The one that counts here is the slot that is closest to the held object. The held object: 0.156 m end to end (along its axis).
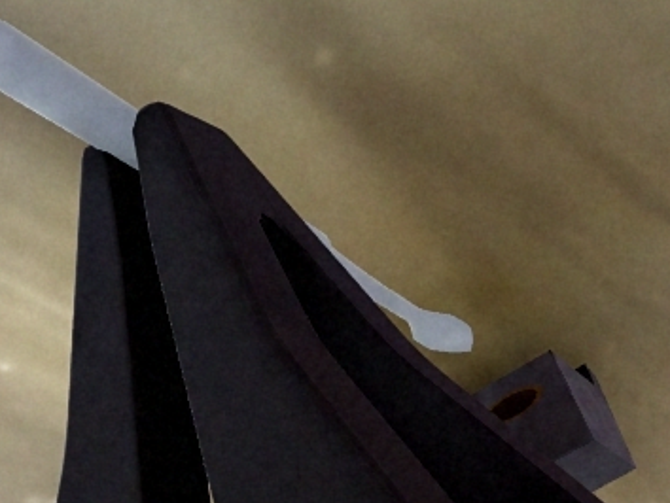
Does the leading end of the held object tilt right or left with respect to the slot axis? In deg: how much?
0 degrees
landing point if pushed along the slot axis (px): (487, 362)

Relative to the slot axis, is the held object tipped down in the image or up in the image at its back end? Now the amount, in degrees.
down, 1 degree

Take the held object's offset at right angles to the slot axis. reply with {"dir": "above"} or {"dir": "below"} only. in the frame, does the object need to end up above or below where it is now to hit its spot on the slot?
{"dir": "below"}
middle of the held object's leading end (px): (469, 350)
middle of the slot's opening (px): (512, 406)
